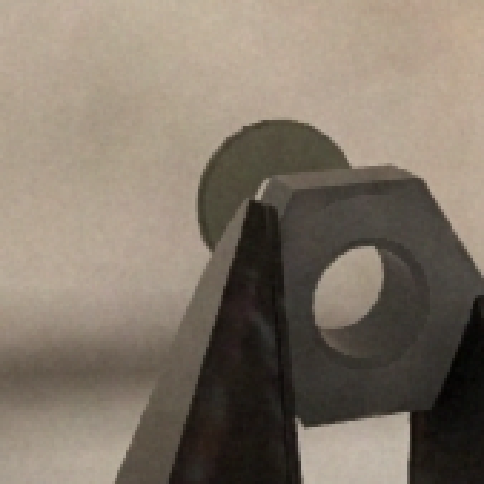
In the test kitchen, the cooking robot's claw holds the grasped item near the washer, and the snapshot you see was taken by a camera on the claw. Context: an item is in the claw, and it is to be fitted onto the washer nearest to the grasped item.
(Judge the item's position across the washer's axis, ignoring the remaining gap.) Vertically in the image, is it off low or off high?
Low
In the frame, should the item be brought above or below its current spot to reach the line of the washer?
Above
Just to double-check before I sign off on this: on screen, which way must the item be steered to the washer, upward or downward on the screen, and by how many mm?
Upward, 4 mm
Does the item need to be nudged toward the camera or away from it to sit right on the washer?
Away from it
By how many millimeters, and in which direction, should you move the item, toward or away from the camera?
6 mm away from the camera
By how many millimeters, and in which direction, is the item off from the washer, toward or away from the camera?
6 mm toward the camera
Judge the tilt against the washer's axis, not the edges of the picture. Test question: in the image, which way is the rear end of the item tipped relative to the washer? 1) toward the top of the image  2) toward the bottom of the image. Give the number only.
2
